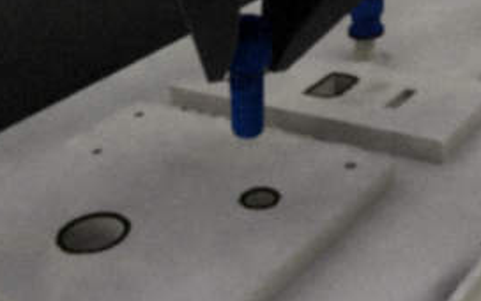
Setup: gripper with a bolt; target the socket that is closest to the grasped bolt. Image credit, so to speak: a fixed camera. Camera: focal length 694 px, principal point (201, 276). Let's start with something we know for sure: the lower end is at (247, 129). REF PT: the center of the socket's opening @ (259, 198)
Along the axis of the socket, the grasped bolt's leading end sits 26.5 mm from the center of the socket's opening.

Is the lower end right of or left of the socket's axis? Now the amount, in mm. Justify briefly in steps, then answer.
Lower end at (247, 129), socket at (259, 198)
Gap along the axis ≈ 26.5 mm
Pushed straight in, it lands at (255, 215)
Its miss has a component of 5.8 px left
Scale that way ≈ 3.49 px/mm
Offset = 5.8 / 3.49 = 1.7 mm
Final answer: Left, 1.7 mm
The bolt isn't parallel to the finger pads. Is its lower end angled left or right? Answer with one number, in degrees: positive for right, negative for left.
4
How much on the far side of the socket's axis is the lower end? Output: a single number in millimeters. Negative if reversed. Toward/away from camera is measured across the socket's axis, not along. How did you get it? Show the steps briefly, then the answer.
Lower end at (247, 129), socket at (259, 198)
Gap along the axis ≈ 26.5 mm
Pushed straight in, it lands at (255, 215)
Its miss has a component of 16.9 px closer to the camera
Scale that way ≈ 1.82 px/mm
Offset = 16.9 / 1.82 = 9.3 mm
Final answer: -9.3
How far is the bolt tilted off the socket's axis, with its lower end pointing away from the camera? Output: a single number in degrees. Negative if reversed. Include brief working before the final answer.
Lower end at (247, 129)
20 mm back along its center line: (245, 60)
If it were straight, that would be at (241, 53)
The difference has a component of 6.2 px closer to the camera
At about 1.46 px/mm, that's 6.2 / 1.46 = 4.2 mm
Its top leans asin(4.2 / 20) = 12° that way, so its lower end points farther from the camera
Final answer: 12
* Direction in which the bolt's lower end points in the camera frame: [0.08, 0.65, 0.75]
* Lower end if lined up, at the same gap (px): (252, 113)
